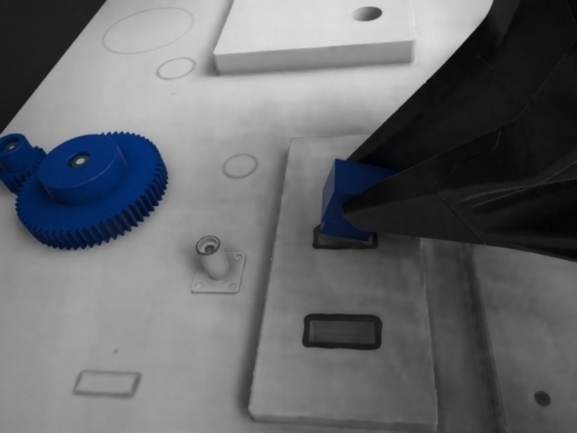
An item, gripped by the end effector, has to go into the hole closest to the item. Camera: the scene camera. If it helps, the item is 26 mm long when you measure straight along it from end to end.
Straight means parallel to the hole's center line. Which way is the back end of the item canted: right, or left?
It's canted right.

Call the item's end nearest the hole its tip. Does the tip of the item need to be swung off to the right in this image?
Yes.

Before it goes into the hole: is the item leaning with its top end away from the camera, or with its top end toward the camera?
toward
